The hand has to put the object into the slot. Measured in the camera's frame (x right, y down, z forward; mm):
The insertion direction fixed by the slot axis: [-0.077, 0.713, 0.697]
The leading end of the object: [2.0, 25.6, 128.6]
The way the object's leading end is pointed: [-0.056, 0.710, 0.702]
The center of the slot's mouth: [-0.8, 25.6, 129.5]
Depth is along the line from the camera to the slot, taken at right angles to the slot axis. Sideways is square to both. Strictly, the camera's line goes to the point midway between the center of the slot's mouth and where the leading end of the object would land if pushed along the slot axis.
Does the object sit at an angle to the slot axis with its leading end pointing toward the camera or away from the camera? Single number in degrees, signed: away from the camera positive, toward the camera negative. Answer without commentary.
0

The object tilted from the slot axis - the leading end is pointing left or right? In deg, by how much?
Right, 1°

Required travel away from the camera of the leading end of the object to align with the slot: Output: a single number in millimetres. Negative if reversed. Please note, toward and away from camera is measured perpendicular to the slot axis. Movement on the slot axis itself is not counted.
0

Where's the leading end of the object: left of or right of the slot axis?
Right
